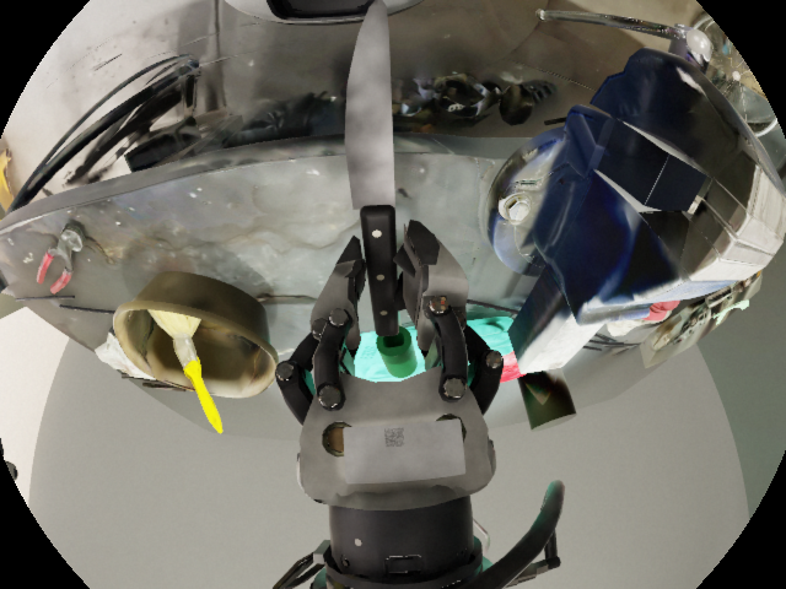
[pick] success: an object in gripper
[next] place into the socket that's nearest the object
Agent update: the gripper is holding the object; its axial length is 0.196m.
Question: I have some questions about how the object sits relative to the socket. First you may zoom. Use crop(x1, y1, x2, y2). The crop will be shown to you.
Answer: crop(320, 260, 450, 390)
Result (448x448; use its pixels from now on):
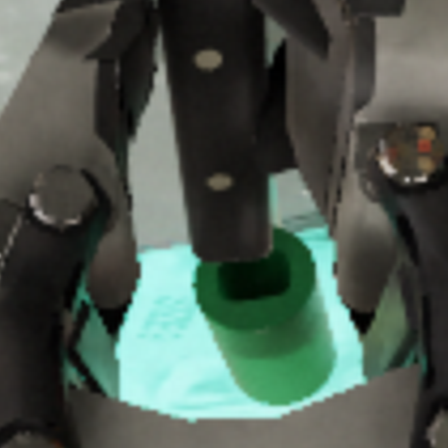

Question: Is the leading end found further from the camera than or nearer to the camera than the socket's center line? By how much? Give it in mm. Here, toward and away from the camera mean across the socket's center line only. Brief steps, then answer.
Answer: Leading end at (231, 245), socket at (253, 276)
Gap along the axis ≈ 28.2 mm
Pushed straight in, it lands at (254, 307)
Its miss has a component of 29.9 px nearer to the camera
Scale that way ≈ 3.62 px/mm
Offset = 29.9 / 3.62 = 8.3 mm
=> 8.3 mm nearer

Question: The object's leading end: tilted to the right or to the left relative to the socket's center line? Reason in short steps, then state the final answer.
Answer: Leading end at (231, 245)
50 mm back along its center line: (218, 83)
If it were straight, that would be at (175, 94)
The difference has a component of 43.8 px to the right
At about 5.83 px/mm, that's 43.8 / 5.83 = 7.5 mm
Its rear end leans asin(7.5 / 50) = 9° that way, so its leading end points to the left
=> left
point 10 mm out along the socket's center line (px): (246, 254)
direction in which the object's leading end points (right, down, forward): [0.03, 0.66, 0.75]
